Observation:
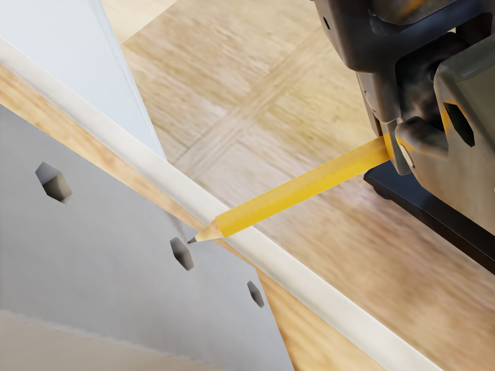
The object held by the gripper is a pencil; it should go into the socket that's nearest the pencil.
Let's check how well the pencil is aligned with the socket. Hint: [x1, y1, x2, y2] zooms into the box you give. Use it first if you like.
[120, 180, 280, 340]
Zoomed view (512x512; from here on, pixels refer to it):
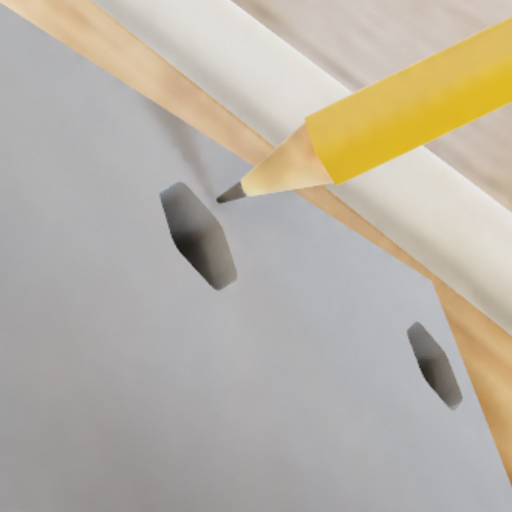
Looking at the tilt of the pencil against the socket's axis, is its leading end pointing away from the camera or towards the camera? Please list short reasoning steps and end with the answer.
If it were straight, the pencil would be seen about 69° from end-on
It's seen about 73° from end-on
Its back end leans 73 - 69 = 4° away from the camera, so its leading end points towards the camera
Answer: towards
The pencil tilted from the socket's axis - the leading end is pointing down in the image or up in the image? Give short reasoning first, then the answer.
Leading end at [217, 201]
30 mm back along its center line: [493, 68]
If it were straight, that would be at [477, 45]
The difference has a component of 27.6 px down in the image
At about 10.62 px/mm, that's 27.6 / 10.62 = 2.6 mm
Its back end leans asin(2.6 / 30) = 5° that way, so its leading end points up in the image
Answer: up
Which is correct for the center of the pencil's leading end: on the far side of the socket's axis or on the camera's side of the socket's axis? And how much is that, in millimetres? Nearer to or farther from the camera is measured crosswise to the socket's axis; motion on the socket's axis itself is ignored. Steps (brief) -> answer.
Leading end at [217, 201], socket at [199, 235]
Gap along the axis ≈ 0.3 mm
Pushed straight in, it lands at [214, 202]
Its miss has a component of 30.0 px away from the camera
Scale that way ≈ 3.89 px/mm
Offset = 30.0 / 3.89 = 7.7 mm
Answer: far side, 7.7 mm
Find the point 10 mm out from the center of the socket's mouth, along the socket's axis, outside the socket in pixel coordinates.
[287, 182]
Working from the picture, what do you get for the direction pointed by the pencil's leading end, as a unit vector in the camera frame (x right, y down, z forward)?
[-0.89, 0.44, 0.14]
